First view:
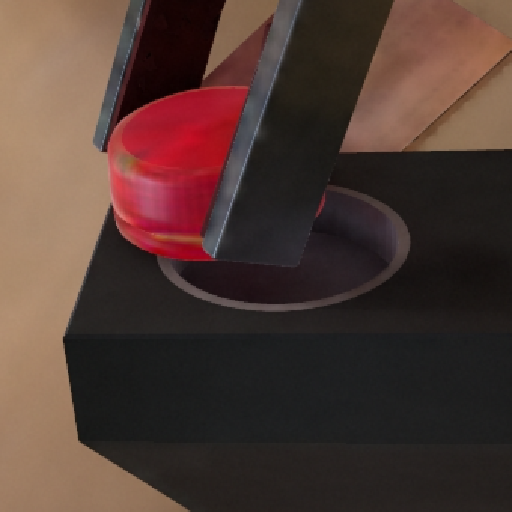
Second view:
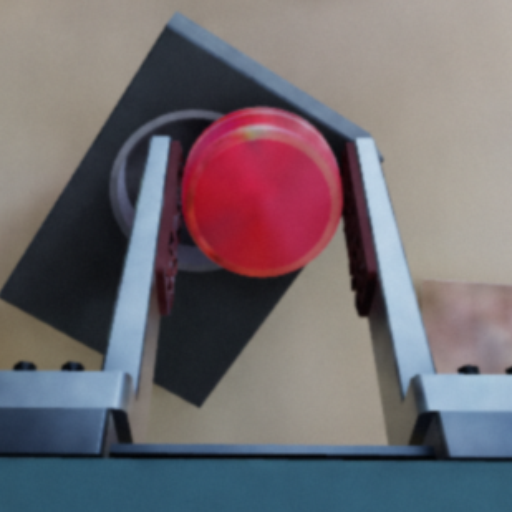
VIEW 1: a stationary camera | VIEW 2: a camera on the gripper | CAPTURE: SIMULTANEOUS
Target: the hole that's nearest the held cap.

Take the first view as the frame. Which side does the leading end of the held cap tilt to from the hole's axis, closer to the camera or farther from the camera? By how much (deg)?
farther, 1 degree

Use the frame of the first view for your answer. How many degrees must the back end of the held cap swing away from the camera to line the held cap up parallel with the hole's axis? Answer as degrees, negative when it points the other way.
1

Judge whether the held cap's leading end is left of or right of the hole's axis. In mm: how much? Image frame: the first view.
left, 11.3 mm

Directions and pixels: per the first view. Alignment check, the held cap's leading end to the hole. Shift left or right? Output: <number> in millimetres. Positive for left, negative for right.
-11.3

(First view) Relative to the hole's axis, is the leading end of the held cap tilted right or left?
right

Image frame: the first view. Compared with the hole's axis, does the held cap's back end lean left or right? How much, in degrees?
left, 3 degrees

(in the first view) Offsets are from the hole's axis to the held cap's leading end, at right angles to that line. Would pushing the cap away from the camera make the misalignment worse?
Yes

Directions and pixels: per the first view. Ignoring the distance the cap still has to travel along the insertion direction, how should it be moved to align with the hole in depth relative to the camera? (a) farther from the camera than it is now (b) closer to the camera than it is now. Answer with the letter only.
b
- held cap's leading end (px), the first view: (219, 204)
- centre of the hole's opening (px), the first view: (282, 240)
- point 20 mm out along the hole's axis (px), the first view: (276, 143)
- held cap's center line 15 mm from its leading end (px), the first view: (210, 136)
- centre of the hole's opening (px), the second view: (196, 193)
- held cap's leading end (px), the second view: (260, 181)
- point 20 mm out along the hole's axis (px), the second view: (189, 227)
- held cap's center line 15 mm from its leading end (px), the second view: (262, 202)
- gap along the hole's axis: 1.0 mm
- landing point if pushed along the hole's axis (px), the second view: (260, 180)
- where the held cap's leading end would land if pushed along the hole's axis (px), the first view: (220, 209)

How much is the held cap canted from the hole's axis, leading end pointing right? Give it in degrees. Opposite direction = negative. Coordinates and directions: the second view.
0

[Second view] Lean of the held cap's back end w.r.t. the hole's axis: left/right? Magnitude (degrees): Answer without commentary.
0 degrees

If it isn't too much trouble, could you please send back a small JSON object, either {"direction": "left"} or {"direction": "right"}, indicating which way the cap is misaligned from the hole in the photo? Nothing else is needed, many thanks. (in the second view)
{"direction": "right"}

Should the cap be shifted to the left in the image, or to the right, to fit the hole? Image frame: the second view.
It should be shifted to the left.
